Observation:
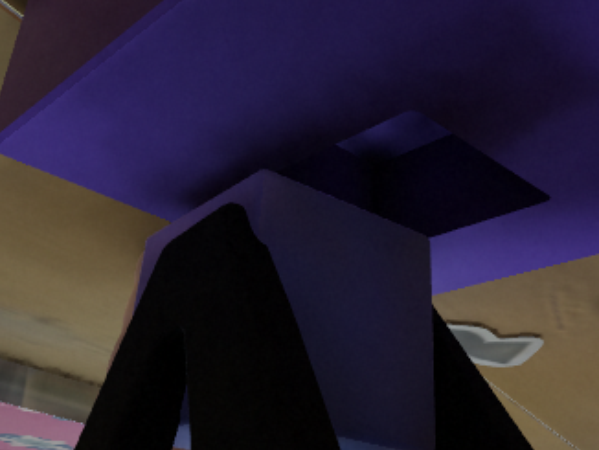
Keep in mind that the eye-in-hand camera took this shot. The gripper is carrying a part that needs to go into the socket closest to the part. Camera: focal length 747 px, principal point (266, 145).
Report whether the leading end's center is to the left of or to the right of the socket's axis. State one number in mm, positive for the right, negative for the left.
-14.6
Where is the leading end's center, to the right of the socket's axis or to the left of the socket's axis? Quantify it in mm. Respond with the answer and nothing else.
Left, 14.6 mm
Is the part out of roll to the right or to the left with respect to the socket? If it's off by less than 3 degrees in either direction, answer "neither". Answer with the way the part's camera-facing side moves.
Left
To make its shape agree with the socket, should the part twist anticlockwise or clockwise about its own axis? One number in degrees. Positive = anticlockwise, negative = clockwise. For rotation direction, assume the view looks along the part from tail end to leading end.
-6
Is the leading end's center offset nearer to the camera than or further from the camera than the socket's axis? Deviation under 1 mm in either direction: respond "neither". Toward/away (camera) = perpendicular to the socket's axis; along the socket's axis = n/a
Further
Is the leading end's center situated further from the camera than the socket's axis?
Yes
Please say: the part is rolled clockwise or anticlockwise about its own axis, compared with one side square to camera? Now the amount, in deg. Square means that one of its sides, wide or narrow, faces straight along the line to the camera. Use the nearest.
Clockwise, 35 degrees
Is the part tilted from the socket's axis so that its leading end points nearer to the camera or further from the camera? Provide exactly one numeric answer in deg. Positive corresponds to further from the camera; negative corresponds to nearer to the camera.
0
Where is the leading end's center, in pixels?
(283, 235)
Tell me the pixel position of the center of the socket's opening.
(390, 195)
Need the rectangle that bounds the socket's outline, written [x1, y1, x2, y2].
[234, 108, 554, 255]
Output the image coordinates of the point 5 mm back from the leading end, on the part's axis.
(280, 269)
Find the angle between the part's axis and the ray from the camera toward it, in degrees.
67 degrees
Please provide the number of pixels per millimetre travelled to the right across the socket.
7.4
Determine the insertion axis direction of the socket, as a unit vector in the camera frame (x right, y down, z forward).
[0.07, -0.86, 0.50]
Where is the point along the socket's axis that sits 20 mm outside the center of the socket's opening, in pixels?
(393, 340)
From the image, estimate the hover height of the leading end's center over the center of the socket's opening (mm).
5.0 mm
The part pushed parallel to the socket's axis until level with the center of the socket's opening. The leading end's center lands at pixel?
(285, 202)
